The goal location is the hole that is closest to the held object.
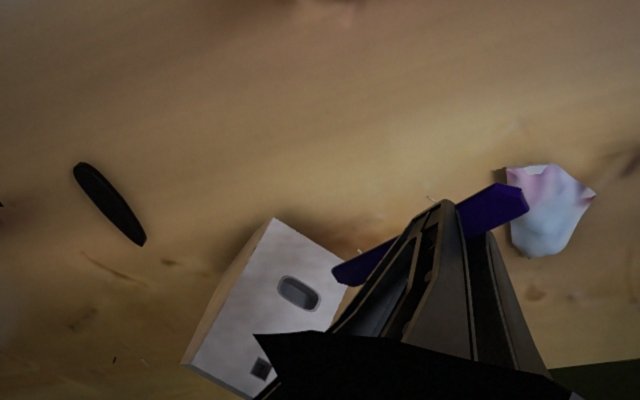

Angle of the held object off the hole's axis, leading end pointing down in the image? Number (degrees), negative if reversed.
3
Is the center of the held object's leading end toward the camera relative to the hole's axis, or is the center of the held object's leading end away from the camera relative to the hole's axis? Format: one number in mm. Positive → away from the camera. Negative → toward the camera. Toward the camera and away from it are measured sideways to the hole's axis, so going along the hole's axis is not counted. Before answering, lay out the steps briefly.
Leading end at (340, 279), hole at (299, 293)
Gap along the axis ≈ 33.8 mm
Pushed straight in, it lands at (306, 292)
Its miss has a component of 6.8 px away from the camera
Scale that way ≈ 2.36 px/mm
Offset = 6.8 / 2.36 = 2.9 mm
So: 2.9
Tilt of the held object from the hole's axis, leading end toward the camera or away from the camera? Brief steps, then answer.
If it were straight, the held object would be seen about 25° from end-on
It's seen about 35° from end-on
Its rear end leans 35 - 25 = 10° away from the camera, so its leading end points toward the camera
So: Toward
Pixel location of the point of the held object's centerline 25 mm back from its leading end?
(383, 259)
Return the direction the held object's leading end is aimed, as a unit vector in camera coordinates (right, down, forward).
[-0.49, 0.36, 0.79]
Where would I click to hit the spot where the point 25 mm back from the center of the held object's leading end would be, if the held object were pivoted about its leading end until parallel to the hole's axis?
(373, 267)
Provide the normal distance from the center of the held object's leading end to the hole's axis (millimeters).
2.9
